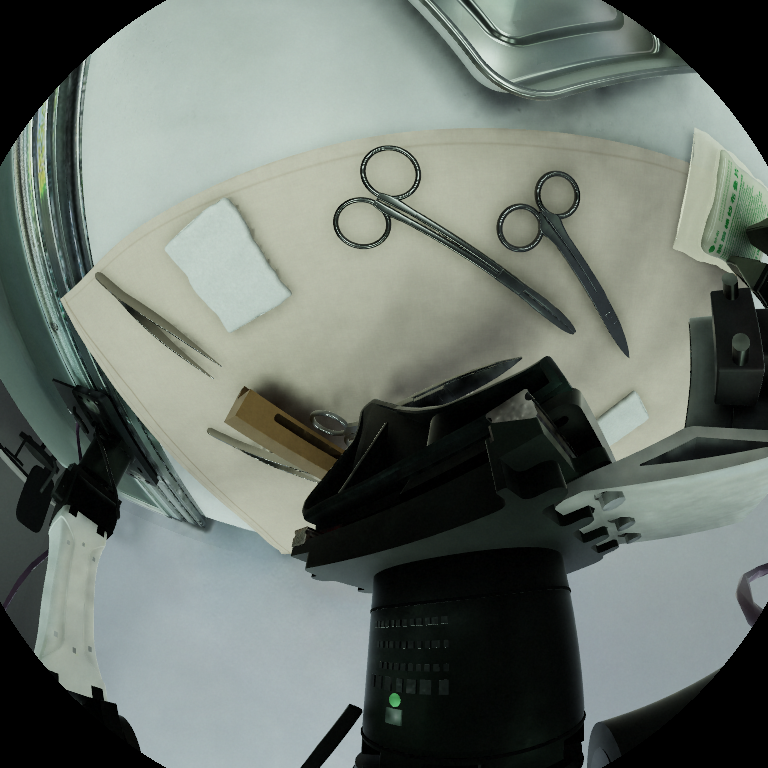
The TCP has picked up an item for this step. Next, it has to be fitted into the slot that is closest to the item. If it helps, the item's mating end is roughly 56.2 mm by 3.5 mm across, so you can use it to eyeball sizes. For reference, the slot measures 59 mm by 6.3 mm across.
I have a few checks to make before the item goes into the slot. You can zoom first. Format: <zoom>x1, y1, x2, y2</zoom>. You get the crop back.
<zoom>220, 160, 640, 580</zoom>
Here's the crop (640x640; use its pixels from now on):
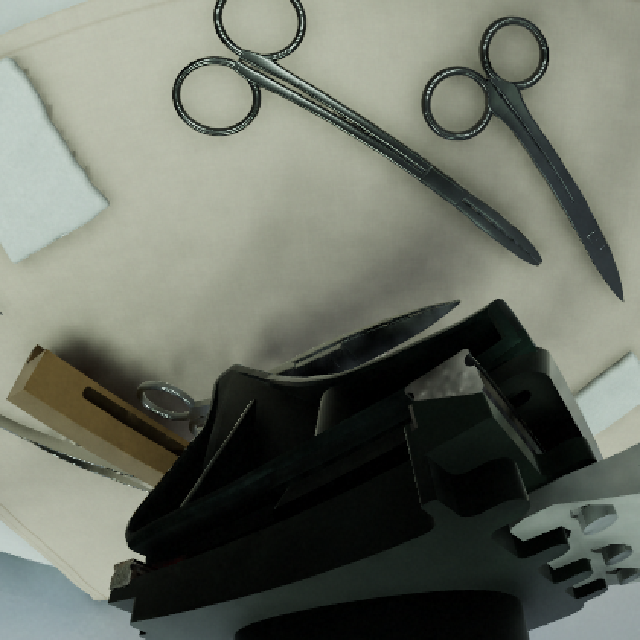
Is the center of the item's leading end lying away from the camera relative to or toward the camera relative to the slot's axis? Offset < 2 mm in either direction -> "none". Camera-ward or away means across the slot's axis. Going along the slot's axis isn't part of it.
Away
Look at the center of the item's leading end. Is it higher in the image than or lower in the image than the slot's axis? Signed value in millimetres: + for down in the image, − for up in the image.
2.6
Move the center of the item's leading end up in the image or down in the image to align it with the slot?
Up
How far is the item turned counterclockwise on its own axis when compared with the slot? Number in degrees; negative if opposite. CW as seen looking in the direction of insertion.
0
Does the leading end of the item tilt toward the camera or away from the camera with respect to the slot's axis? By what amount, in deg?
Toward, 1°
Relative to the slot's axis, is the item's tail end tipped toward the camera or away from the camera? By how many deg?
Away, 1°
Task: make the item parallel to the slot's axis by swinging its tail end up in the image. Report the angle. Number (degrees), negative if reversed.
-8
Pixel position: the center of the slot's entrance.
(137, 424)
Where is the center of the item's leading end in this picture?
(176, 424)
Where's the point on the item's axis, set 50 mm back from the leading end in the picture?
(245, 396)
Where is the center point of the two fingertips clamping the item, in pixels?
(267, 377)
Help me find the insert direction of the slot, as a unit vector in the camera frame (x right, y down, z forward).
[-0.65, 0.22, 0.73]
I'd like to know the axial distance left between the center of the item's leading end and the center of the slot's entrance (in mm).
5.7 mm
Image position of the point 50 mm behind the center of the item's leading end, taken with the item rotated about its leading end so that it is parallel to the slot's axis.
(247, 413)
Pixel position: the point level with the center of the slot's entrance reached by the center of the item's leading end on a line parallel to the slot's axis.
(170, 425)
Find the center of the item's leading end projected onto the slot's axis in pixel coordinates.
(143, 423)
